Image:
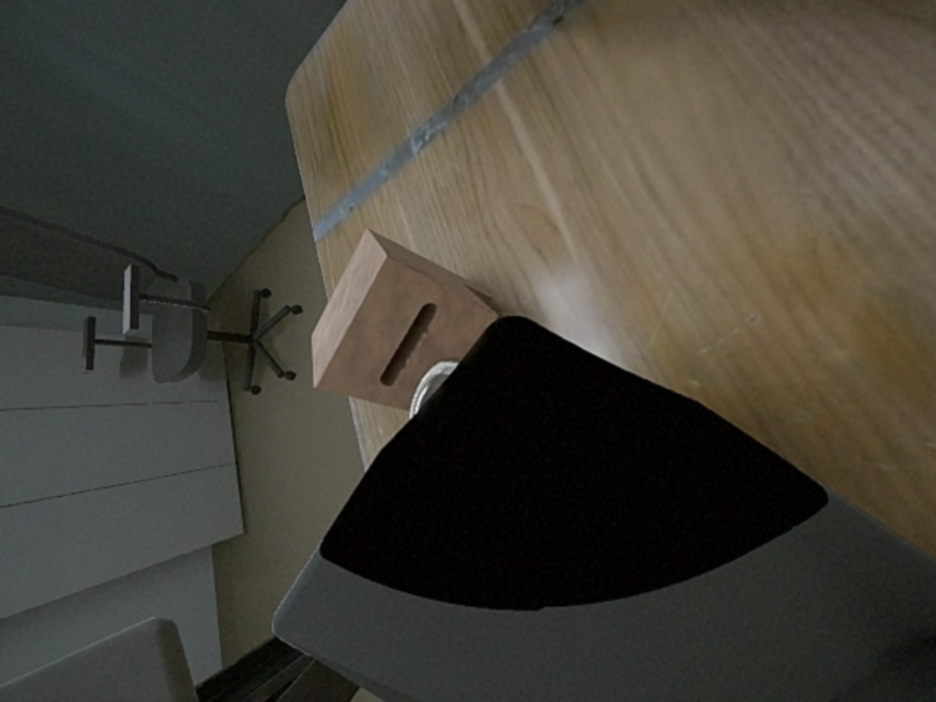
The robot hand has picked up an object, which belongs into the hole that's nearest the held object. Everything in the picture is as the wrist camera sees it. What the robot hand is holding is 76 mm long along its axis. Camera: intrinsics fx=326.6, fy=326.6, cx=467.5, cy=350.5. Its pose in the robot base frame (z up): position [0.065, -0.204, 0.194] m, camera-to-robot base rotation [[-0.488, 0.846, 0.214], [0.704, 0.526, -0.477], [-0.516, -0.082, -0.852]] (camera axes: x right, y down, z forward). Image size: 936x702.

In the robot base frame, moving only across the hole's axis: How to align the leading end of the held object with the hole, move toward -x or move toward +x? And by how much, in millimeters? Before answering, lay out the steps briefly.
Move to the right ≈ -0.4 mm, along [-0.78, 0.30, -0.54]
Move further from the camera ≈ -4.4 mm, along [0.62, 0.30, -0.73]
x: -0.4 × -0.78 + -4.4 × 0.62 = -2.4 mm
So: 2.4 mm -x
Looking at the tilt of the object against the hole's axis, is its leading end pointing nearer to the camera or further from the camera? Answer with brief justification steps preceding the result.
If it were straight, the object would be seen about 39° from end-on
It's seen about 47° from end-on
Its tail end leans 47 - 39 = 8° further from the camera, so its leading end points nearer to the camera
So: Nearer
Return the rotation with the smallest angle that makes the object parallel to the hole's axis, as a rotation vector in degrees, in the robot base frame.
[8, -1, 2]
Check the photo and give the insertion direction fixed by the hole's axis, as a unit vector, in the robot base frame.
[-0.06, -0.91, -0.42]
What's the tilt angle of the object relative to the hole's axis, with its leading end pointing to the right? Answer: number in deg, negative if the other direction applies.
-3
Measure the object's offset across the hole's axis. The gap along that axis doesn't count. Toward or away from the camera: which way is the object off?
Away from the camera
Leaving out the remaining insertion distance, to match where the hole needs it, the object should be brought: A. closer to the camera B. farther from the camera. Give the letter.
A
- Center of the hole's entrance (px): (409, 346)
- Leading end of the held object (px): (427, 378)
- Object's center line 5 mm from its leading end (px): (432, 386)
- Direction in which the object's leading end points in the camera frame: [-0.47, -0.56, 0.68]
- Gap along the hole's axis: 19.3 mm
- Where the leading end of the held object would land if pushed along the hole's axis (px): (414, 353)
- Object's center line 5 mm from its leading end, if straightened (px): (430, 385)
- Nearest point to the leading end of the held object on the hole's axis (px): (421, 370)
